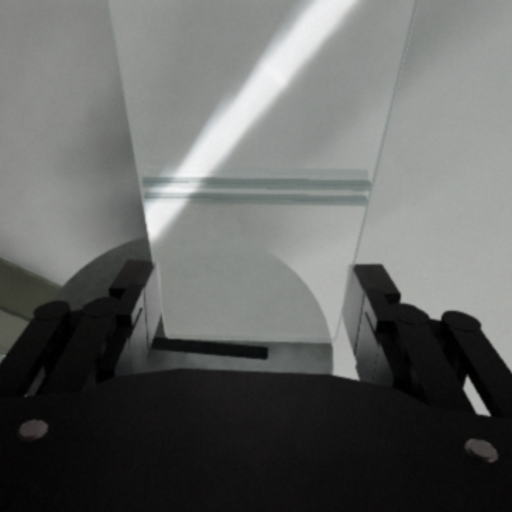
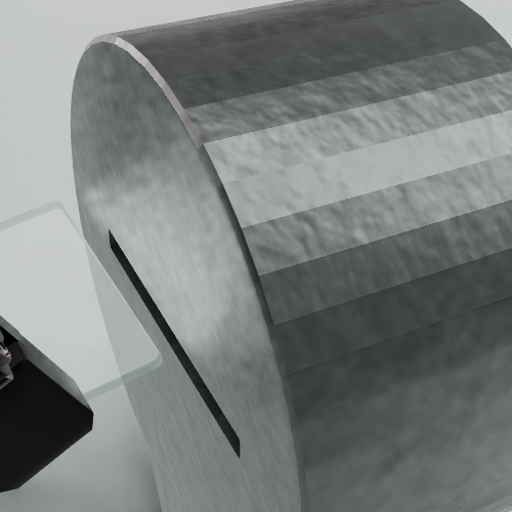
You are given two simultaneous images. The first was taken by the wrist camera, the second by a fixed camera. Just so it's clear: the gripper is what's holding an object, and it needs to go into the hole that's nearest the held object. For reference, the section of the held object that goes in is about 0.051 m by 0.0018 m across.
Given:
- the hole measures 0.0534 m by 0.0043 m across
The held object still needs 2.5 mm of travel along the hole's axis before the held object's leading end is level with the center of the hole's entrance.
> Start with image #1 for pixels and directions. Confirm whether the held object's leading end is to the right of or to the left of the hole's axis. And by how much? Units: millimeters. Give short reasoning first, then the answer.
Leading end at [250, 339], hole at [180, 345]
Gap along the axis ≈ 2.5 mm
Pushed straight in, it lands at [249, 343]
Its miss has a component of 69.5 px to the right
Scale that way ≈ 3.28 px/mm
Offset = 69.5 / 3.28 = 21.2 mm
So: Right, 21.2 mm
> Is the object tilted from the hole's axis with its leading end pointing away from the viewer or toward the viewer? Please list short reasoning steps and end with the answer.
If it were straight, the object would be seen about 28° from end-on
It's seen about 37° from end-on
Its back end leans 37 - 28 = 9° away from the viewer, so its leading end points toward the viewer
So: Toward
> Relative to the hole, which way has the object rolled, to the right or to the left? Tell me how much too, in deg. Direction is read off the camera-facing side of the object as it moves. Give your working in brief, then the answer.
Across its leading end, its midline runs from [166, 336] to [334, 341]
Matched to the hole, that would run from [167, 332] to [334, 345]
So it's rolled about 4° to the right
So: Right, 4°
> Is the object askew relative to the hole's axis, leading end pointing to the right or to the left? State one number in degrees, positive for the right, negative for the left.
-1
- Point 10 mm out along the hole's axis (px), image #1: [177, 329]
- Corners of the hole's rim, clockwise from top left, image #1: [96, 331], [268, 347], [267, 360], [92, 343]
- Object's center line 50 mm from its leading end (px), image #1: [254, 205]
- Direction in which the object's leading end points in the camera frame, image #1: [0.01, 0.70, 0.72]
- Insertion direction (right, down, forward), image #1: [0.01, 0.57, 0.82]
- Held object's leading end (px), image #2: [107, 273]
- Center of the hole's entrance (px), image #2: [167, 332]
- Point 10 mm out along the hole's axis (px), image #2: [106, 352]
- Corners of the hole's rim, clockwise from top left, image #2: [108, 227], [240, 440], [240, 460], [110, 247]
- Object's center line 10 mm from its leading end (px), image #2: [52, 297]
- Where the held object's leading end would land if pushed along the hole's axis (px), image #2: [122, 269]
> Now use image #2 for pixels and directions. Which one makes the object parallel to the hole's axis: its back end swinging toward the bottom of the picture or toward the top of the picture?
Up
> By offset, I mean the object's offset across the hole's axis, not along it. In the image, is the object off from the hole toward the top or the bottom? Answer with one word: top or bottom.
top
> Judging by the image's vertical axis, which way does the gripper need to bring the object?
Down
